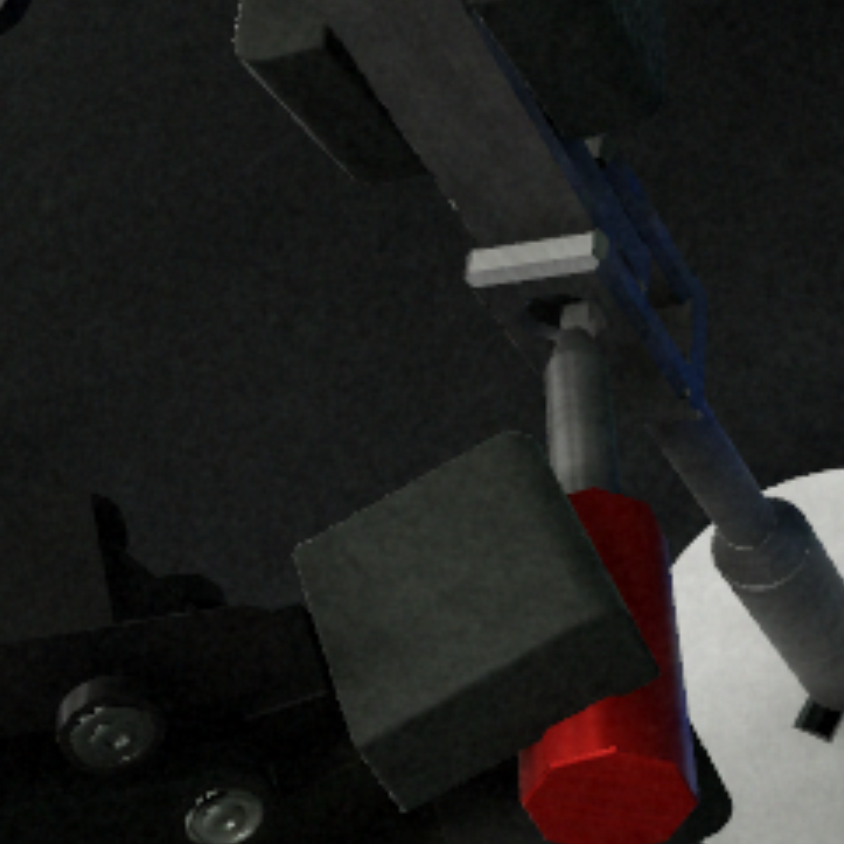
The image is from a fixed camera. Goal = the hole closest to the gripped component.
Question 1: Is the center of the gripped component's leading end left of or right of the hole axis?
Right

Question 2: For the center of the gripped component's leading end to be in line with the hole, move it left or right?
Left

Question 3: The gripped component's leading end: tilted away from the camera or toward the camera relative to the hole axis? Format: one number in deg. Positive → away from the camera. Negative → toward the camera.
20

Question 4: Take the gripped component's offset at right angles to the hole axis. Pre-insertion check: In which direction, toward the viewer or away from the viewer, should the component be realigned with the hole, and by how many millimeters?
Away from the viewer, 1 mm

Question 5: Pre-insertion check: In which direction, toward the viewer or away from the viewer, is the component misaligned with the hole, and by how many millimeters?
Toward the viewer, 1 mm

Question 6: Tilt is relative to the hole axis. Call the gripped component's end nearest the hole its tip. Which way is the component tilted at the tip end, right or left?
Left

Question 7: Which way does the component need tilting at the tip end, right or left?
Right

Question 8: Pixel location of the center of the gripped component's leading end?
[574, 337]

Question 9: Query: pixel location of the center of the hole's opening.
[561, 317]

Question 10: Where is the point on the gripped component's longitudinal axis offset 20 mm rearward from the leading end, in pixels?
[588, 521]

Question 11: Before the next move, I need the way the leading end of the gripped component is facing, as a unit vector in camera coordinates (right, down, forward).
[0.01, -0.64, 0.77]

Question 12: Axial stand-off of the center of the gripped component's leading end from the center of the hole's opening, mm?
2 mm

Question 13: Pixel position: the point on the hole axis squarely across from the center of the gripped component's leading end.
[559, 342]

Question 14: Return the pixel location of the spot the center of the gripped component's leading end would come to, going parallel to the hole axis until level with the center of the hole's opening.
[576, 312]

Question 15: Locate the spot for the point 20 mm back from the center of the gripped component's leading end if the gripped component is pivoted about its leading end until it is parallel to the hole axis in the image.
[552, 571]
